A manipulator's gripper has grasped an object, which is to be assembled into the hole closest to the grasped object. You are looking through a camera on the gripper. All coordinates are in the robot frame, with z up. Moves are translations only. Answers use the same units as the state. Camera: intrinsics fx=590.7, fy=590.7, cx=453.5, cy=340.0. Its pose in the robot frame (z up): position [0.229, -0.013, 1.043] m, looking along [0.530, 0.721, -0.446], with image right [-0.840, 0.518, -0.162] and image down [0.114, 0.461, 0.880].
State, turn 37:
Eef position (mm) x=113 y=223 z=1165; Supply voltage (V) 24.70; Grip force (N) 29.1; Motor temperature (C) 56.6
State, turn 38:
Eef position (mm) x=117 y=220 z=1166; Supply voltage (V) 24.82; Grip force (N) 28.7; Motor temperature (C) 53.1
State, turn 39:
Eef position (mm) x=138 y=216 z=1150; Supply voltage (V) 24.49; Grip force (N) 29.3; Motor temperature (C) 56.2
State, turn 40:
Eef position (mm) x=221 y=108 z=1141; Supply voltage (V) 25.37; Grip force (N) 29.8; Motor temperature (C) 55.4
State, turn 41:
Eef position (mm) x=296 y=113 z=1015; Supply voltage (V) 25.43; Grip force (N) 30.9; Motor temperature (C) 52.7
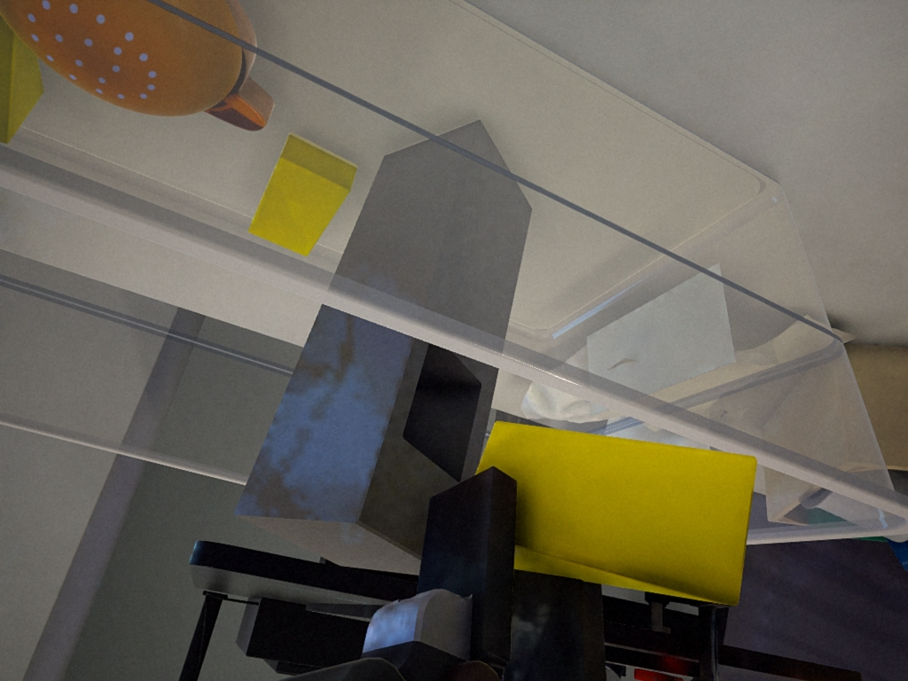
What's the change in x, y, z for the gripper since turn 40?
x=75 y=5 z=-126
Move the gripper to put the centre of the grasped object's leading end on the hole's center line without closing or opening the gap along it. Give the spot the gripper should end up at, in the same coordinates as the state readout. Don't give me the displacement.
x=296 y=111 z=992
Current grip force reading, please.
30.9 N
